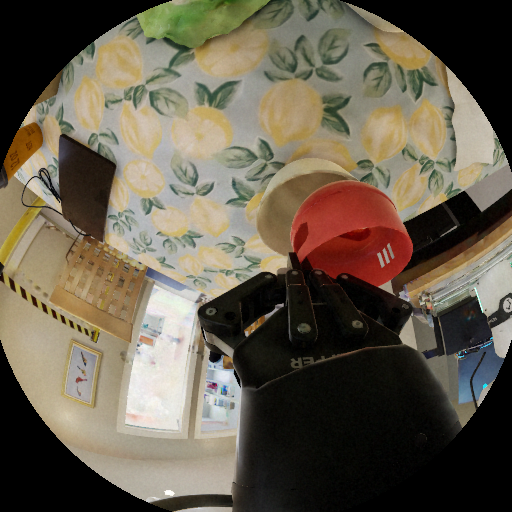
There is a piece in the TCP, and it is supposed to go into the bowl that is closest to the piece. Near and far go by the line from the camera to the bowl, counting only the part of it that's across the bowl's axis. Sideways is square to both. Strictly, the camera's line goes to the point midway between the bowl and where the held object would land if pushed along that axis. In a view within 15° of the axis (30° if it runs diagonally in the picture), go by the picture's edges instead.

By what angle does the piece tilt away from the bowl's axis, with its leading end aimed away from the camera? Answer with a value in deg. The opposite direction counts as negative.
-1

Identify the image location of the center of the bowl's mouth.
[317, 225]

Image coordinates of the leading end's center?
[341, 219]

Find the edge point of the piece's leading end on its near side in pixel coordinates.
[331, 181]

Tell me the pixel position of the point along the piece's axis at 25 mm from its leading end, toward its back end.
[346, 235]

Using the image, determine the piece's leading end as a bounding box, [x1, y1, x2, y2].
[296, 179, 382, 247]

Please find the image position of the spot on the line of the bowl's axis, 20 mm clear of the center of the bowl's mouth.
[319, 237]

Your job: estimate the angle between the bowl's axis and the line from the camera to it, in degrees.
46

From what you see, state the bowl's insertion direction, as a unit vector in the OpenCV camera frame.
[0.06, -0.81, 0.59]

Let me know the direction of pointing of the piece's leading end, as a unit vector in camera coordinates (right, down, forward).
[0.06, -0.81, 0.58]

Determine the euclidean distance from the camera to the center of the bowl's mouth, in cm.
22.4 cm

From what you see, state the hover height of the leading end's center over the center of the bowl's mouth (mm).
2

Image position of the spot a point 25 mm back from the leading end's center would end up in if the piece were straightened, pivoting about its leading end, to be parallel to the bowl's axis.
[346, 235]

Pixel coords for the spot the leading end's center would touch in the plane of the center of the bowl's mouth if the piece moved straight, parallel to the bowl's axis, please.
[340, 218]
